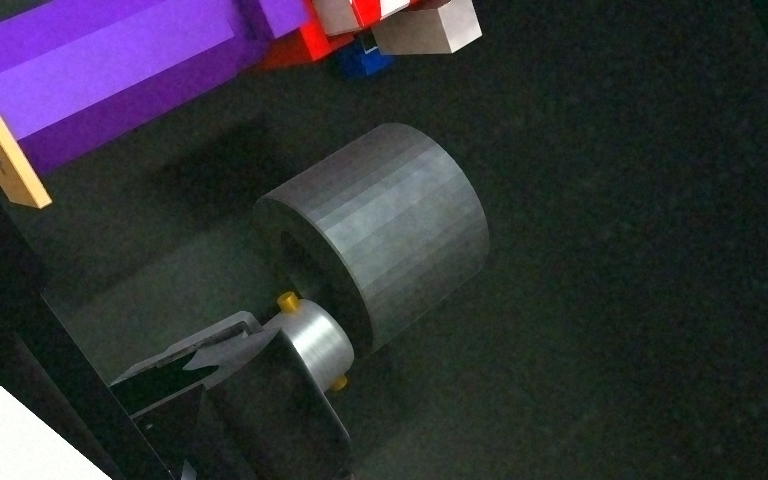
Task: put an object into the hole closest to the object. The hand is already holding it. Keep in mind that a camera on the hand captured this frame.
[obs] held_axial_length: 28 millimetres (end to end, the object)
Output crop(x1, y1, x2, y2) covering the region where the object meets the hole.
crop(260, 100, 590, 430)
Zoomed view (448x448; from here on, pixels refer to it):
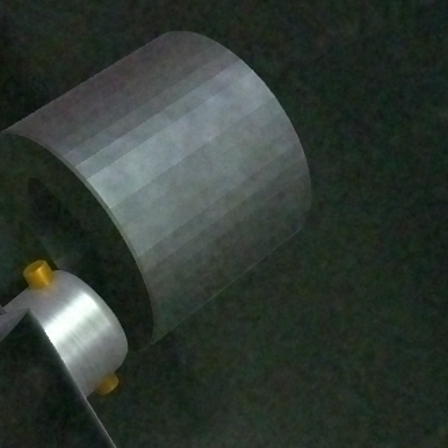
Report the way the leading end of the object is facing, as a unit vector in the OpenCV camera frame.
[0.68, -0.57, 0.46]
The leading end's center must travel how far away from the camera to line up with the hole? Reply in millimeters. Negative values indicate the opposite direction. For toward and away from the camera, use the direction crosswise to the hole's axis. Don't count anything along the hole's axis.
14.2
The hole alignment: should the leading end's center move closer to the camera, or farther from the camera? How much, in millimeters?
farther, 14.2 mm
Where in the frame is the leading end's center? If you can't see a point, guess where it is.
(89, 313)
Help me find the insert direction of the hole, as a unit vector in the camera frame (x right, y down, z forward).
[0.73, -0.51, 0.45]
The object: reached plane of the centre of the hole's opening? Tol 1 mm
no
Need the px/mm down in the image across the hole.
5.6
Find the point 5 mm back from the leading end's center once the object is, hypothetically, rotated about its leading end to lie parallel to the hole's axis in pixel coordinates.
(65, 330)
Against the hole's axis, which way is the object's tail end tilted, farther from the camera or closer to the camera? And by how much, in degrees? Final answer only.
0°
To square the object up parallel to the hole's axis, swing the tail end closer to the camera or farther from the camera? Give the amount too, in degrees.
0°
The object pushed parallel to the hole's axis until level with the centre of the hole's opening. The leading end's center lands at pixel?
(130, 282)
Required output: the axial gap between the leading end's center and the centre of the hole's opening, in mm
9.1 mm
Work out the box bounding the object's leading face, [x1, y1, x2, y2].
[49, 266, 131, 358]
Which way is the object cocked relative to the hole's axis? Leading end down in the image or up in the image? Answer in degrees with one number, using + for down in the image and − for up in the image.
-5
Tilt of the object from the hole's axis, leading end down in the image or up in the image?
up
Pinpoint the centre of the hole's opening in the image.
(67, 245)
